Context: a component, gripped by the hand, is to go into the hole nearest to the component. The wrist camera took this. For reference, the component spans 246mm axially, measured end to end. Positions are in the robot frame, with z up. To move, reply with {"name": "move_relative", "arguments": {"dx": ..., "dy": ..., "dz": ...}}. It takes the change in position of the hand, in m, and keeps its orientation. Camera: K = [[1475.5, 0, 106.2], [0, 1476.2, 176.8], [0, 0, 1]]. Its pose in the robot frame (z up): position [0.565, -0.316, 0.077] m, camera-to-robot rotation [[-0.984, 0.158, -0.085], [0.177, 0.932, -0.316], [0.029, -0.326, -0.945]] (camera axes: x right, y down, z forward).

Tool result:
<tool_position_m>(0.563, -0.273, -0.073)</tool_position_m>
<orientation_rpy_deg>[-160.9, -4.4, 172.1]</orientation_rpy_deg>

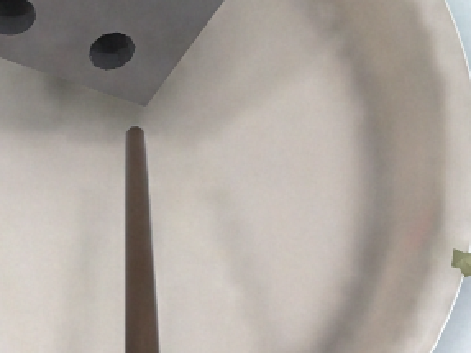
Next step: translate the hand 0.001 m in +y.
{"name": "move_relative", "arguments": {"dx": 0.000, "dy": 0.001, "dz": 0.000}}
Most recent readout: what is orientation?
[-160.9, -4.4, 172.1]
